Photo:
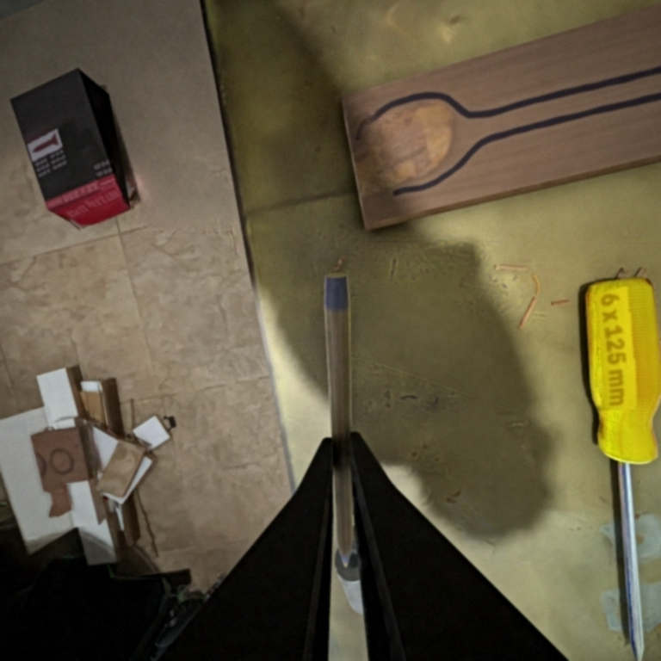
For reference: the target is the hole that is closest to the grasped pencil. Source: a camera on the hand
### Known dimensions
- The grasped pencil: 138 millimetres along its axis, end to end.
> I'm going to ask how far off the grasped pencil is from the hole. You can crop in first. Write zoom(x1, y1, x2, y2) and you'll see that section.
zoom(290, 520, 390, 620)
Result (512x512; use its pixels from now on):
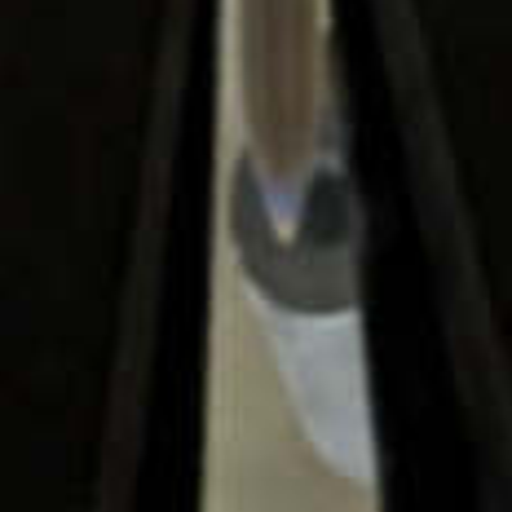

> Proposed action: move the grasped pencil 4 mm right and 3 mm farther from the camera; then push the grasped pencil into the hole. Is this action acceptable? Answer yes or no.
No. Tilt the grasped pencil's rear end 10 deg left, pivoting on its leading end. Then make that move, and slide it straight in.

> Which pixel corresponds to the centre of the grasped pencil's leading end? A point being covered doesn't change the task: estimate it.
[285, 231]

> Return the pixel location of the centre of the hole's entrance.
[321, 199]

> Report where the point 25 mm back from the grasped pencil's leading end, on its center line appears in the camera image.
[279, 64]

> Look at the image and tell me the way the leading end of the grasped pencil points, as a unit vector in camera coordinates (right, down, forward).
[0.04, 0.91, 0.41]

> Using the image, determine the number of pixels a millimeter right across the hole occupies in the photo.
10.8

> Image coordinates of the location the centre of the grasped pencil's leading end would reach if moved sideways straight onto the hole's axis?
[313, 177]

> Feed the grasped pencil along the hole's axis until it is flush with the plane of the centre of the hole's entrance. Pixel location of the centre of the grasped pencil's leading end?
[294, 253]

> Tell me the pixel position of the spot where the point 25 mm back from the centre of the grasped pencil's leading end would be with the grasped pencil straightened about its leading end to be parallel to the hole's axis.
[232, 86]
